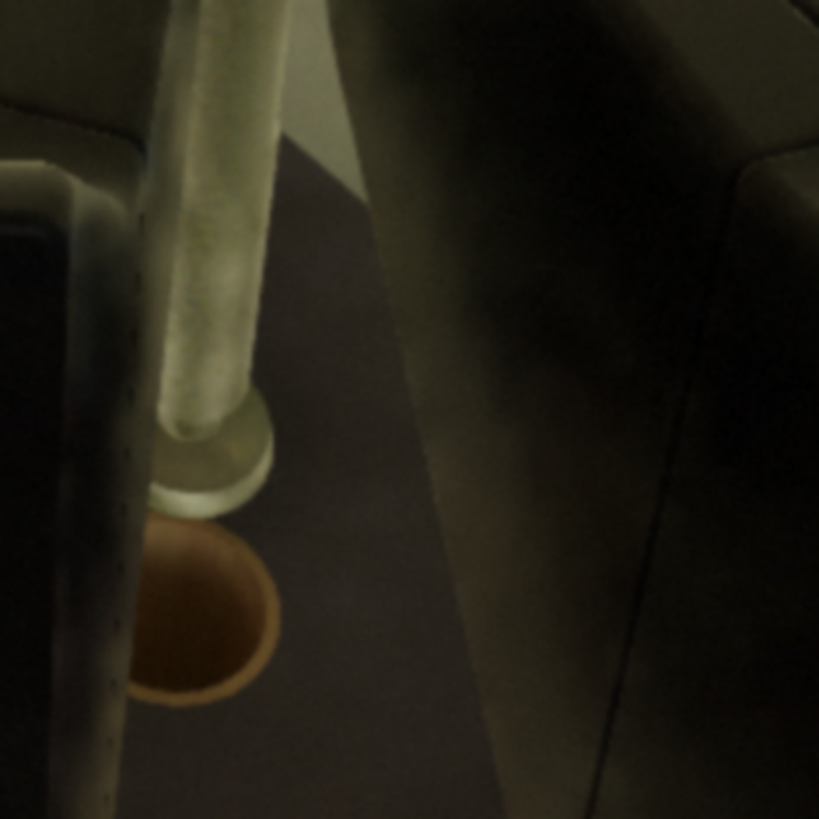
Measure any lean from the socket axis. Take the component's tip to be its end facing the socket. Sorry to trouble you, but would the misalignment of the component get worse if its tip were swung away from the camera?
Yes

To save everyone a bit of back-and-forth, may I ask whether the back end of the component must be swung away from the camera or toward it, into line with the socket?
Away

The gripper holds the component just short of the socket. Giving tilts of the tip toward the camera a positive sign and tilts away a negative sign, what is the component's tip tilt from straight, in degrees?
-4.7°

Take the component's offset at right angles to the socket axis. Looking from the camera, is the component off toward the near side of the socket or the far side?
Far side

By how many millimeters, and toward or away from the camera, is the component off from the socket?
2 mm away from the camera.

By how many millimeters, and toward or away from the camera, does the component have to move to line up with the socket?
2 mm toward the camera.
